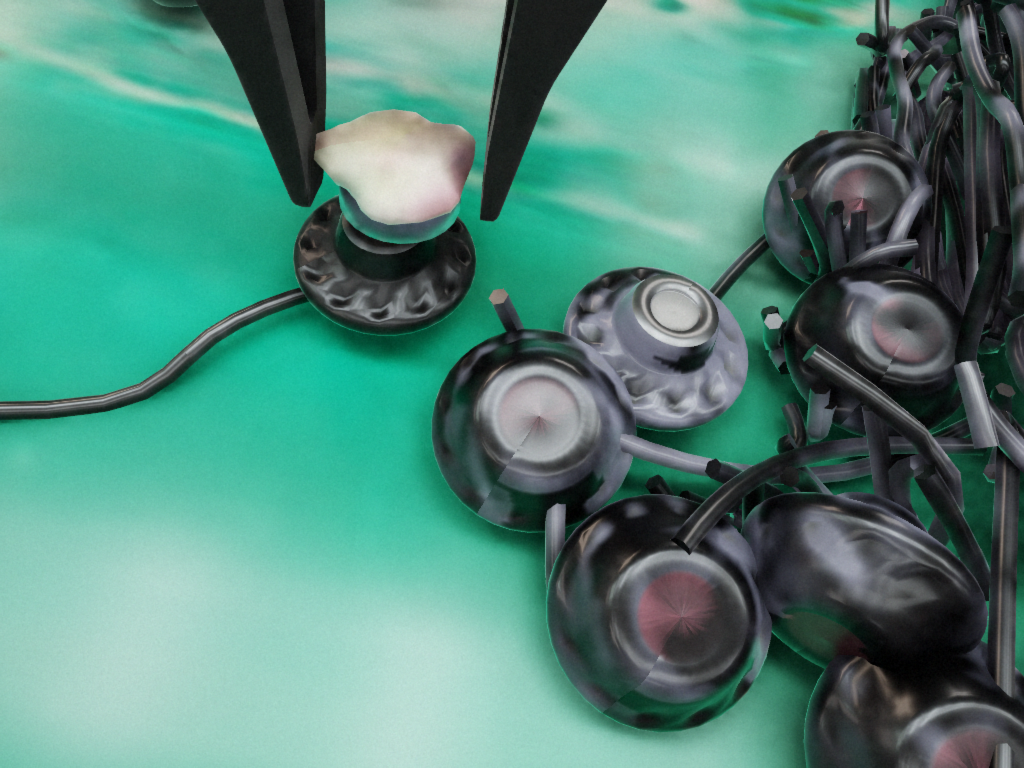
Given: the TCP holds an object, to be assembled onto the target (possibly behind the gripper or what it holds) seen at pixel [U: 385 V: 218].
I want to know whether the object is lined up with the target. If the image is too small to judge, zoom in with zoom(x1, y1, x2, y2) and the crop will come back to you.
zoom(300, 110, 490, 300)
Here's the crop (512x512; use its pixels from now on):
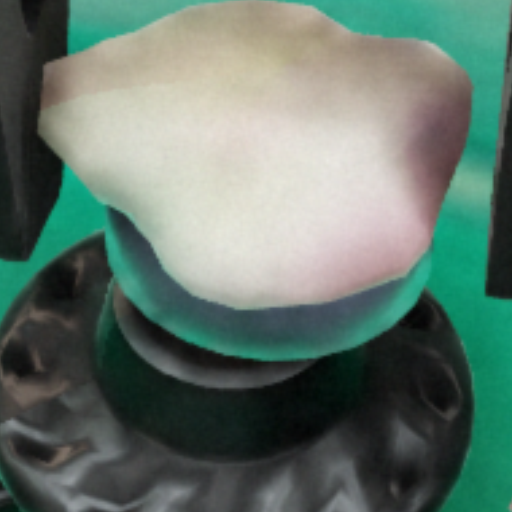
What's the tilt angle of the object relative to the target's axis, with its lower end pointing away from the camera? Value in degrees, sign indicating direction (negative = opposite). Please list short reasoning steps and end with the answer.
If it were straight, the object would be seen about 43° from end-on
It's seen about 46° from end-on
Its tail end leans 46 - 43 = 3° away from the camera, so its lower end points towards the camera
So: -3
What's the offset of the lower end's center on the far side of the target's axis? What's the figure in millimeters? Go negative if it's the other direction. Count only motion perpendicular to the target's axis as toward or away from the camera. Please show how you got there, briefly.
Lower end at [270, 239], target at [229, 293]
Gap along the axis ≈ 4.4 mm
Pushed straight on, it lands at [271, 278]
Its miss has a component of 15.8 px away from the camera
Scale that way ≈ 9.75 px/mm
Offset = 15.8 / 9.75 = 1.6 mm
So: 1.6
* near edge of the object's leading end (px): [274, 361]
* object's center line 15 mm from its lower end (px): [272, 81]
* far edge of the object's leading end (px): [267, 128]
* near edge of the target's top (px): [231, 387]
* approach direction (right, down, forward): [-0.13, 0.48, 0.87]
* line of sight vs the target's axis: 42°
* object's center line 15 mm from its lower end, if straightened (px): [270, 89]
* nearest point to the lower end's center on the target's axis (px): [228, 254]
